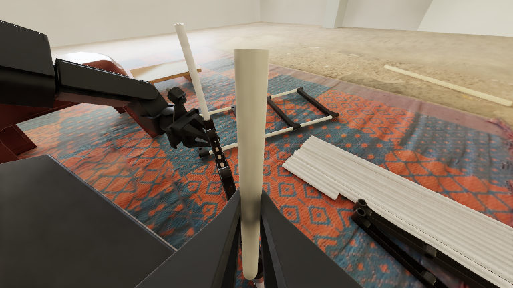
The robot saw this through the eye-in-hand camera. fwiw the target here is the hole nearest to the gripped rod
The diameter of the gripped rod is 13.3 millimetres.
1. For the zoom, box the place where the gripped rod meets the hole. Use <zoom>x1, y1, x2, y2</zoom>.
<zoom>200, 188, 300, 288</zoom>
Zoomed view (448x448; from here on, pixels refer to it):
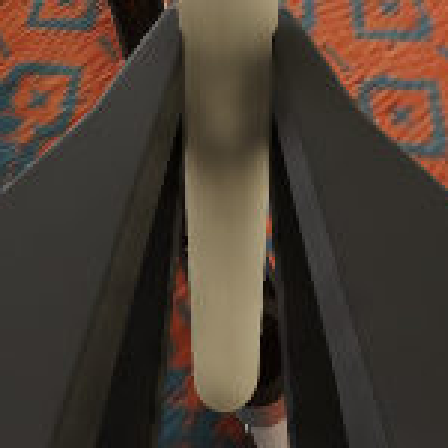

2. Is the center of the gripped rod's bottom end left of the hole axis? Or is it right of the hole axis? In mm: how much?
Left, 6.0 mm

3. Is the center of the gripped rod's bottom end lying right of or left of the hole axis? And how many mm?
Left, 6.0 mm

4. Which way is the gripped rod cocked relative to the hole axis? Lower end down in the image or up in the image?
Down

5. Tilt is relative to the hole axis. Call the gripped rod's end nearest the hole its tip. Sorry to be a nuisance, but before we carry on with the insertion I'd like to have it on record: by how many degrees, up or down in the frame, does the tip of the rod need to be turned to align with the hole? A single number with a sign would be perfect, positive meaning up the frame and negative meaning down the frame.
+13°

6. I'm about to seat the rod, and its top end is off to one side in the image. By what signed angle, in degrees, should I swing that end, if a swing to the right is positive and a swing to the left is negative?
-4°

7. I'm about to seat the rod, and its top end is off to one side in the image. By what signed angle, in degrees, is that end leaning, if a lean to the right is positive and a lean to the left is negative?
4°

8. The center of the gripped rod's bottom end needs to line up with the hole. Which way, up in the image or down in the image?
Up

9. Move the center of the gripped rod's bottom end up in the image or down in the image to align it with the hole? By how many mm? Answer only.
Up, 4.5 mm

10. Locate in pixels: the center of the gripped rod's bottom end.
(225, 372)

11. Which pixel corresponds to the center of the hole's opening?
(255, 348)

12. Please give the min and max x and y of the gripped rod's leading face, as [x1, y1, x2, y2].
[193, 335, 257, 412]

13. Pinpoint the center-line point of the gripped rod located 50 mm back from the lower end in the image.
(226, 235)

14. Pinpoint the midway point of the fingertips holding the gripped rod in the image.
(228, 39)

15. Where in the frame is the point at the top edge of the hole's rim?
(255, 309)

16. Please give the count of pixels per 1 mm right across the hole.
4.6

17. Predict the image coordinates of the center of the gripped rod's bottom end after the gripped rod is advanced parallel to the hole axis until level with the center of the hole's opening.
(226, 375)
